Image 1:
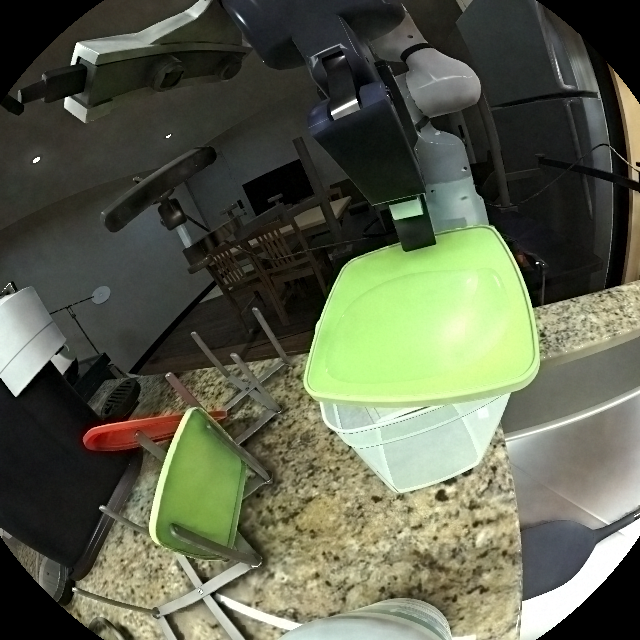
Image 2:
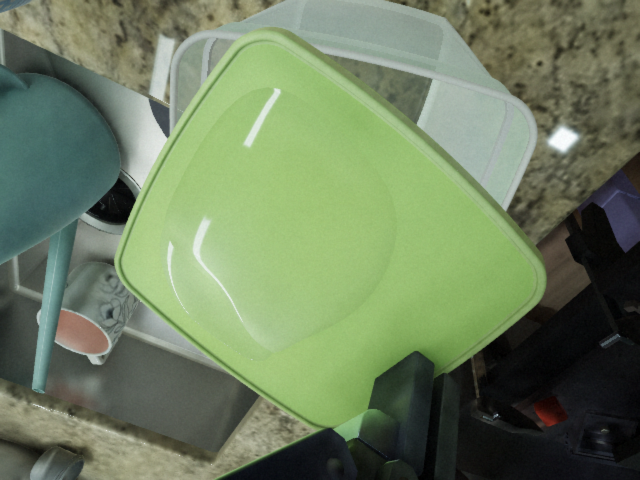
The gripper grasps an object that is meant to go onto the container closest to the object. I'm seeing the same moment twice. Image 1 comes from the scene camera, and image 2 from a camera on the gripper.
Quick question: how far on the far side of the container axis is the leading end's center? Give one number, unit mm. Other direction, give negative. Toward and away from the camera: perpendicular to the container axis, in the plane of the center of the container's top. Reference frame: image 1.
-1.4

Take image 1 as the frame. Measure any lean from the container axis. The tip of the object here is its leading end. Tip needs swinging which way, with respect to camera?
Toward the camera.

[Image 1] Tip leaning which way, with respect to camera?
Away from the camera.

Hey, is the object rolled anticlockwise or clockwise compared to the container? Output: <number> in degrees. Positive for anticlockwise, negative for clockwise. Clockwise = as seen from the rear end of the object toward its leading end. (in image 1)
-25

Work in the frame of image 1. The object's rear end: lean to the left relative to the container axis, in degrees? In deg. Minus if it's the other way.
8

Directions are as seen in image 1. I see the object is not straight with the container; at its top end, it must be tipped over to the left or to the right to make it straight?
It must be tipped to the right.

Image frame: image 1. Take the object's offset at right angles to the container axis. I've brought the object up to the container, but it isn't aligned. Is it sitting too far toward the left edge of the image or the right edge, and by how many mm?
The right edge, 8.9 mm
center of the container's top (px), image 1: (405, 331)
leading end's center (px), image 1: (416, 305)
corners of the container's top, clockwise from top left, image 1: (311, 316), (447, 267), (546, 355), (318, 445)
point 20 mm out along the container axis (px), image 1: (397, 301)
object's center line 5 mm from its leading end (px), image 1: (413, 298)
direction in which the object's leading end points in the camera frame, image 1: [0.51, 0.64, 0.57]
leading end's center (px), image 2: (304, 267)
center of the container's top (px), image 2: (326, 219)
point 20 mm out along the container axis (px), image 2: (317, 259)
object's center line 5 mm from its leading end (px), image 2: (300, 276)
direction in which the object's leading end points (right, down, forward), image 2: [0.26, -0.46, 0.85]
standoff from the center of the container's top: 16.0 mm
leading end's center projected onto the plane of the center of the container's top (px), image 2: (313, 235)
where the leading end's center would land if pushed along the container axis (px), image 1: (421, 329)
